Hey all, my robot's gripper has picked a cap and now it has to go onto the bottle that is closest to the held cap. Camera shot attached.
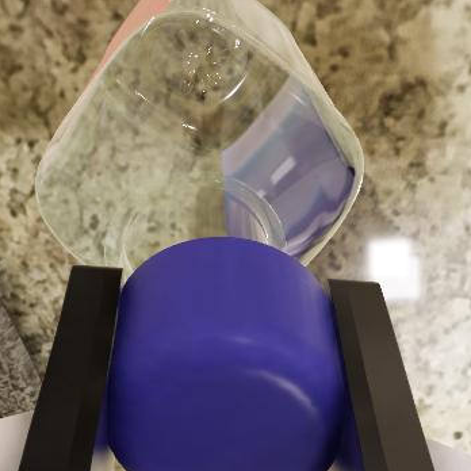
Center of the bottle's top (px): (194, 301)
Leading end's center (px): (222, 326)
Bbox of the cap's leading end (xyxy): [114, 235, 332, 406]
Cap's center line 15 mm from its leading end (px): (222, 408)
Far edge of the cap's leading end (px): (222, 406)
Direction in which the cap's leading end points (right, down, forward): [0.06, -0.42, 0.90]
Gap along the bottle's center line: 7.3 mm
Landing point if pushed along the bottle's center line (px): (220, 298)
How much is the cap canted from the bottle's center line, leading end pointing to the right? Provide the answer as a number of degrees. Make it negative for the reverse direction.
1
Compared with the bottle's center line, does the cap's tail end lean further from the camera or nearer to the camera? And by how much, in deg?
Further, 6°
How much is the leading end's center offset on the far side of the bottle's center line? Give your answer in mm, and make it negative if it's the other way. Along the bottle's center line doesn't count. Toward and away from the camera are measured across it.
-0.6
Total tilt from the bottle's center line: 7°
